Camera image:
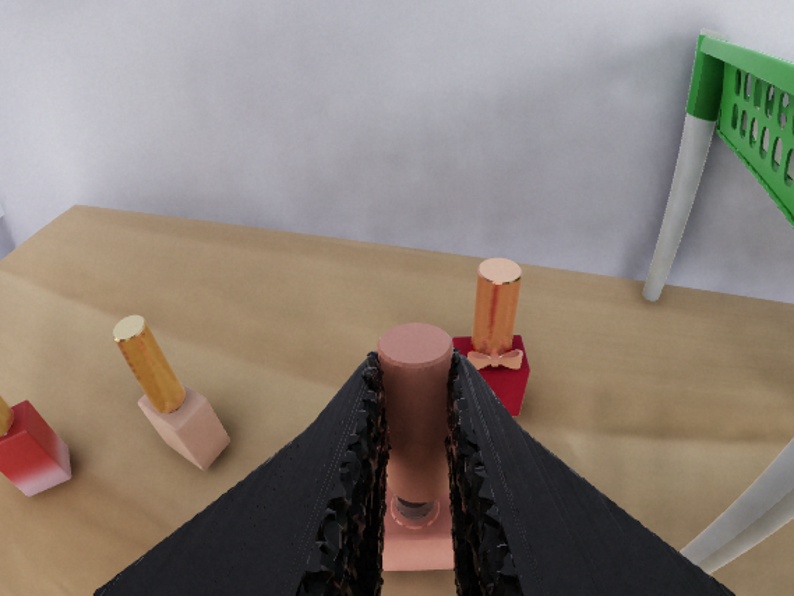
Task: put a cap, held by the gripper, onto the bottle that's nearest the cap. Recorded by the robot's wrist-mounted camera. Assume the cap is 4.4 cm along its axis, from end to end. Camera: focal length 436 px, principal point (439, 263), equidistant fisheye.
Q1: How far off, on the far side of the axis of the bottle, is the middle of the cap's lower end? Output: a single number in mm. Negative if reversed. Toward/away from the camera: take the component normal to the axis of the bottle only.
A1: 0

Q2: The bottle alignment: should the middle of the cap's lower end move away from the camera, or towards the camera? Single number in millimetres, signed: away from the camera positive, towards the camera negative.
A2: 0

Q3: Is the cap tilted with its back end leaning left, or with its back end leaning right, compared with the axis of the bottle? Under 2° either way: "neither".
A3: neither
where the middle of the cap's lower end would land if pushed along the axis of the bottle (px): (420, 492)
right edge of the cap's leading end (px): (452, 474)
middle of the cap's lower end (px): (419, 476)

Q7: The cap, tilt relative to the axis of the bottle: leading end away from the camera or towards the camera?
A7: towards
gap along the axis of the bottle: 10 mm
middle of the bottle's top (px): (413, 492)
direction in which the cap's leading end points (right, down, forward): [0.00, 0.91, 0.42]
